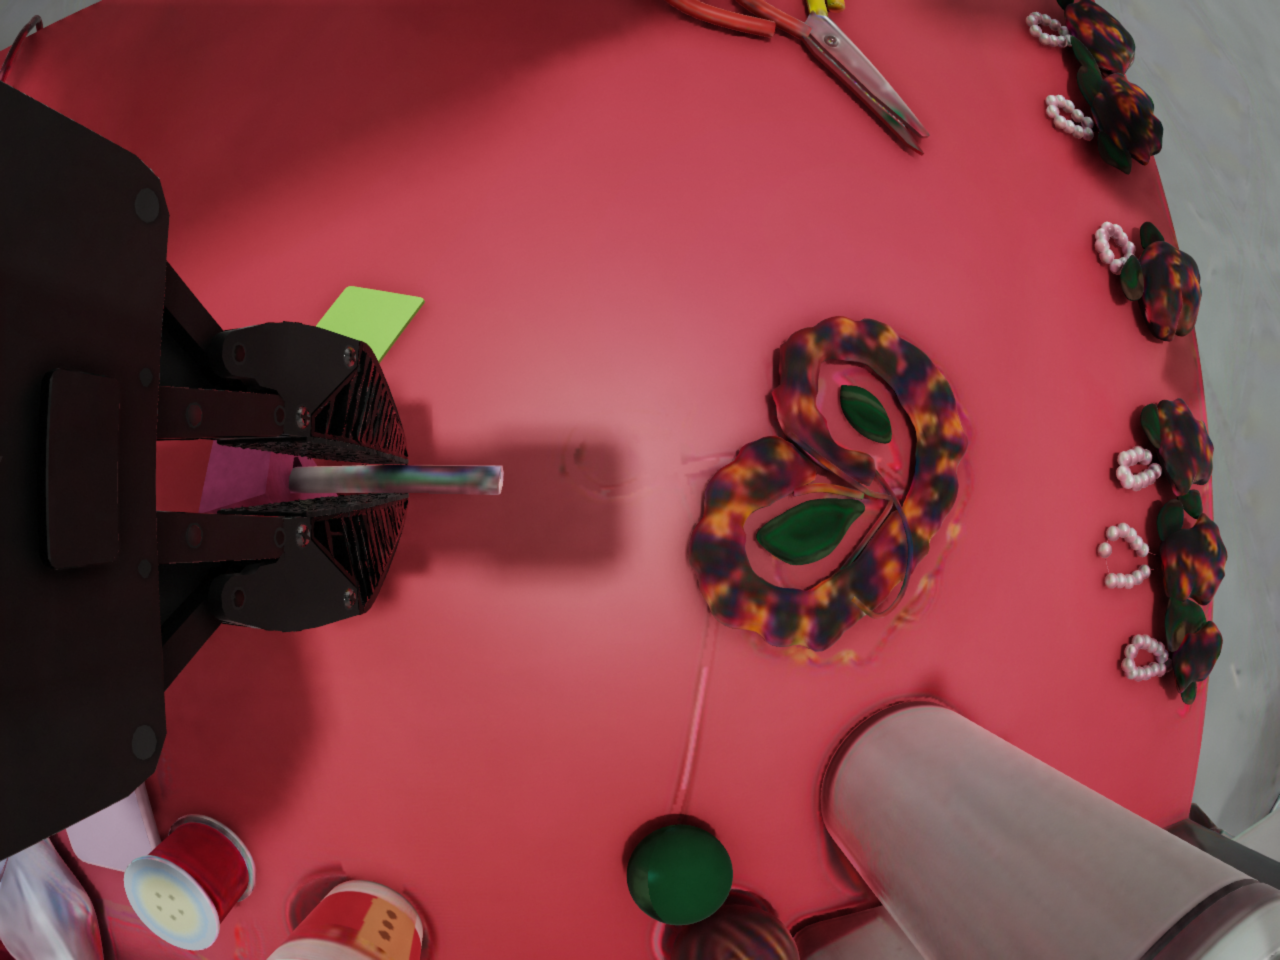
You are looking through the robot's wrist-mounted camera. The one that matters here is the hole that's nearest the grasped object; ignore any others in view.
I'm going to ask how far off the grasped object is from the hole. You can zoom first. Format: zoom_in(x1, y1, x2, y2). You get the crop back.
zoom_in(230, 370, 380, 520)
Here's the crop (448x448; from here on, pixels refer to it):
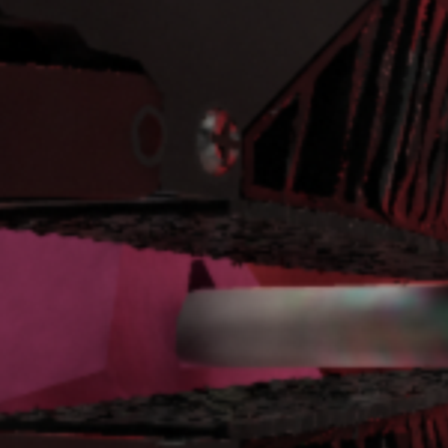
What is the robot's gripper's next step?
Tilt the grasped object's rear end 13° up in the image and 12° away from the camera, pivoting on its leading end. Shift the grasped object 2 mm up in the image and 10 mm away from the camera. Then push it straight in.
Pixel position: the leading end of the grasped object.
(189, 328)
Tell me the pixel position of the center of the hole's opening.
(204, 307)
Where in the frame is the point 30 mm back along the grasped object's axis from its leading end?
(422, 328)
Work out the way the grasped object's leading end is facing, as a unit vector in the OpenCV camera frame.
[-1.00, 0.00, 0.08]
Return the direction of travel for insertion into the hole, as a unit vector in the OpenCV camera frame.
[-0.96, 0.25, -0.09]
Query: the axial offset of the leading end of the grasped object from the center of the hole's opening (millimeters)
2 mm
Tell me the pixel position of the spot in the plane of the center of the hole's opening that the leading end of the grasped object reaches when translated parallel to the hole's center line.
(177, 331)
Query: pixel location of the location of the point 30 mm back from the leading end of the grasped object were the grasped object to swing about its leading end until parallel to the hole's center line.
(432, 256)
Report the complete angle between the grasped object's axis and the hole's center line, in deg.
18°
